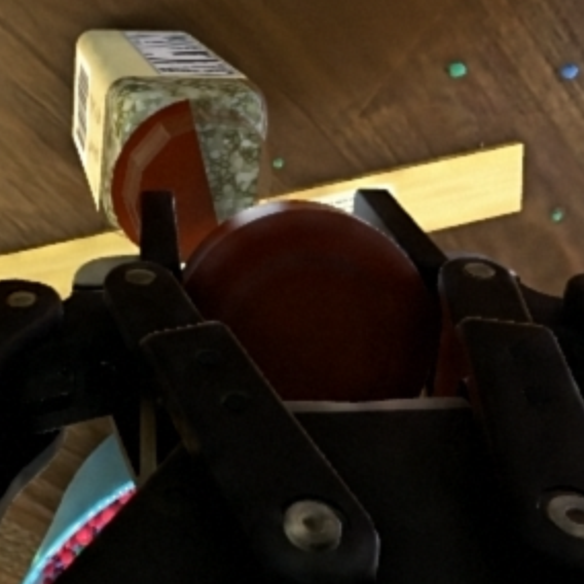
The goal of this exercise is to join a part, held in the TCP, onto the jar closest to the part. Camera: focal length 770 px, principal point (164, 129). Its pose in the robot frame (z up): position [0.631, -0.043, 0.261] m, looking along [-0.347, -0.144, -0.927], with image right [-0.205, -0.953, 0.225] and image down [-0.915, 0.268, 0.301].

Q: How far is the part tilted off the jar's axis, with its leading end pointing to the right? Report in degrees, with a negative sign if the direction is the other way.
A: 10

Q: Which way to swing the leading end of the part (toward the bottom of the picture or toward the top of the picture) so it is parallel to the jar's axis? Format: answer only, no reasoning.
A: Up

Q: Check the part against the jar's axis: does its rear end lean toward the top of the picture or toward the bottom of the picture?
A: Up

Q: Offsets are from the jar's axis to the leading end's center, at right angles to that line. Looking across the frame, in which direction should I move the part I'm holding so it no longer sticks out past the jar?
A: To the left.

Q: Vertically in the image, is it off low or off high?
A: Low

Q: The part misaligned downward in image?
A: Yes

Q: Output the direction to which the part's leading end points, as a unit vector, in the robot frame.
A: [-0.29, -0.12, -0.95]

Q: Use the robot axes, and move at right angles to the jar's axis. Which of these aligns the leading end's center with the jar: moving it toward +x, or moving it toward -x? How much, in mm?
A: +x, 6.9 mm

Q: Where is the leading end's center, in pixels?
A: (291, 320)

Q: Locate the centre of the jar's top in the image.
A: (212, 197)

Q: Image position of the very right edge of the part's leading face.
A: (412, 312)

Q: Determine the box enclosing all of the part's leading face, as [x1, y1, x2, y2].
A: [169, 199, 411, 439]

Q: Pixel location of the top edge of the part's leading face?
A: (290, 198)

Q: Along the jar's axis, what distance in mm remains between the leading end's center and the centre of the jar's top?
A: 43.4 mm

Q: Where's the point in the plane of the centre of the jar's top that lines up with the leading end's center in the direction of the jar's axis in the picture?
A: (221, 222)
